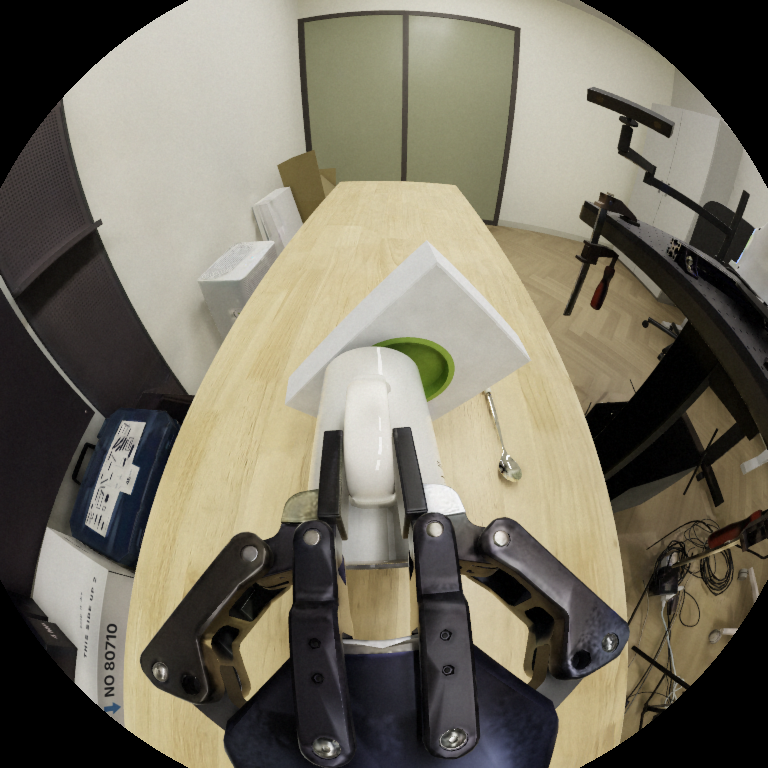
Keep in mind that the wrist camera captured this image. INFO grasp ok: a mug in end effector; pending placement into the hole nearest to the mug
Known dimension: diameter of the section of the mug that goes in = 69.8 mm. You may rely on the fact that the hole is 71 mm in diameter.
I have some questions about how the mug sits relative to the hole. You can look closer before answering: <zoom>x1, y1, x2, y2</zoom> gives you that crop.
<zoom>130, 260, 550, 680</zoom>
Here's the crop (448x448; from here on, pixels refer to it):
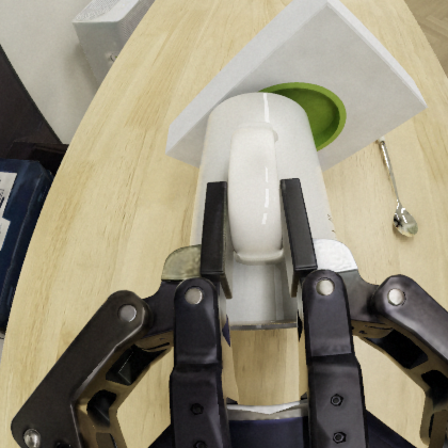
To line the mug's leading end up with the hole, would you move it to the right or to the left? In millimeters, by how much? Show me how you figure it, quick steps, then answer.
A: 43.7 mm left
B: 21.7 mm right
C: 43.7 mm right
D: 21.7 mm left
Leading end at [257, 125], hole at [289, 125]
Gap along the axis ≈ 2.2 mm
Pushed straight in, it lands at [257, 123]
Its miss has a component of 31.7 px to the left
Scale that way ≈ 1.46 px/mm
Offset = 31.7 / 1.46 = 21.7 mm
=> B
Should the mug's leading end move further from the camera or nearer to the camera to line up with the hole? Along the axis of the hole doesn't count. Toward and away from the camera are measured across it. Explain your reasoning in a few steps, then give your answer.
Leading end at [257, 125], hole at [289, 125]
Gap along the axis ≈ 2.2 mm
Pushed straight in, it lands at [257, 123]
Its miss has a component of 5.8 px nearer to the camera
Scale that way ≈ 0.95 px/mm
Offset = 5.8 / 0.95 = 6.1 mm
=> further
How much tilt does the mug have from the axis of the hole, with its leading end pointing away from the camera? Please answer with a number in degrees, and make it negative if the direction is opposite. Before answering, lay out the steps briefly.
If it were straight, the mug would be seen about 49° from end-on
It's seen about 52° from end-on
Its back end leans 52 - 49 = 3° further from the camera, so its leading end points nearer to the camera
=> -3
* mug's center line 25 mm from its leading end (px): [259, 157]
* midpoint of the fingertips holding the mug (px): [254, 197]
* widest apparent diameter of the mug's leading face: 100 px
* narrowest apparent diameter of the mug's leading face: 63 px
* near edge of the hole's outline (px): [287, 88]
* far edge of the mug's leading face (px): [262, 153]
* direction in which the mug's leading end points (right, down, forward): [-0.06, -0.80, 0.60]
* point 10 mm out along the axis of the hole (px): [291, 137]
